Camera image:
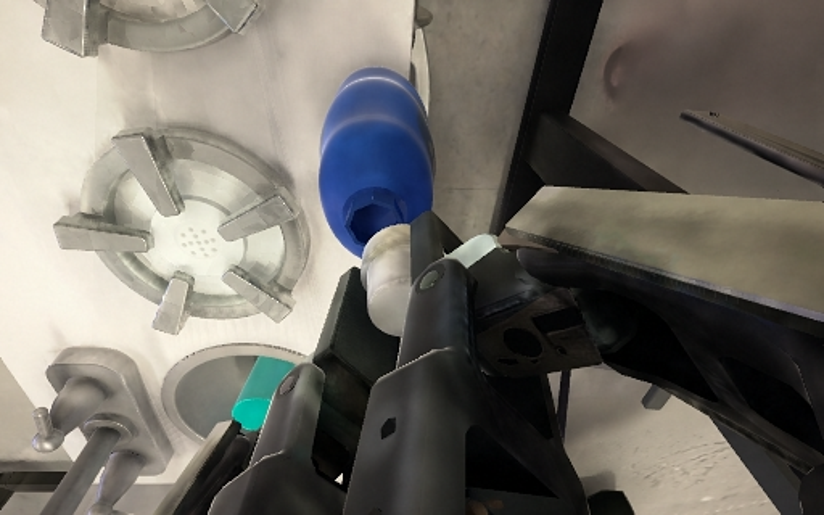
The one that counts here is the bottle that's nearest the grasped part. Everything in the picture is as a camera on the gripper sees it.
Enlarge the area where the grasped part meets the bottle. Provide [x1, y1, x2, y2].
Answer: [310, 180, 520, 390]
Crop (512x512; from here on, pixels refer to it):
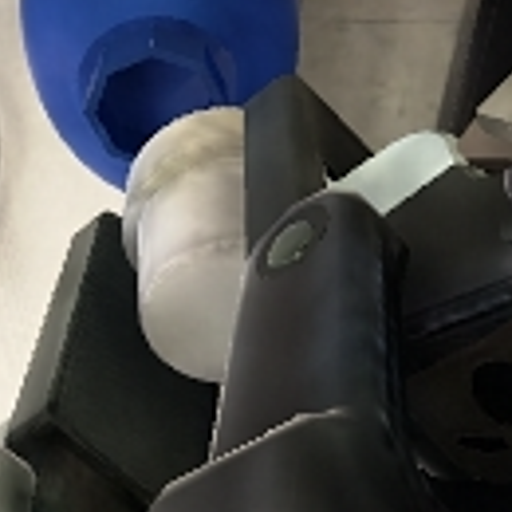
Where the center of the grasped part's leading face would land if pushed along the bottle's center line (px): [224, 118]
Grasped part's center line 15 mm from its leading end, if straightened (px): [231, 272]
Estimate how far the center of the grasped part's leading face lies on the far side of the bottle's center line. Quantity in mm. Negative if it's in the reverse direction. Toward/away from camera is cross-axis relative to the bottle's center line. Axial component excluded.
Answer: 1
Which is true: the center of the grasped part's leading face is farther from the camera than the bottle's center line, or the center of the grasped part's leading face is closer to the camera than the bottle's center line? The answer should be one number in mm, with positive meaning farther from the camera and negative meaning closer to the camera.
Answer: 1
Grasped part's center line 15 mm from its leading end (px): [231, 270]
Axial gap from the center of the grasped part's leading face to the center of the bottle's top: 19 mm
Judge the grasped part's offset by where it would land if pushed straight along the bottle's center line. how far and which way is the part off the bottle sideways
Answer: 9 mm right
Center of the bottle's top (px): [155, 111]
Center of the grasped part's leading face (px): [228, 195]
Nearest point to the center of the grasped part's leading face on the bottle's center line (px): [150, 188]
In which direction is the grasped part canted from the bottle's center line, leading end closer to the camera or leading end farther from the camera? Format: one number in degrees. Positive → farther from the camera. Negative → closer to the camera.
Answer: 1
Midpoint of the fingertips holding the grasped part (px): [236, 215]
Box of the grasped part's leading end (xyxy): [126, 106, 328, 275]
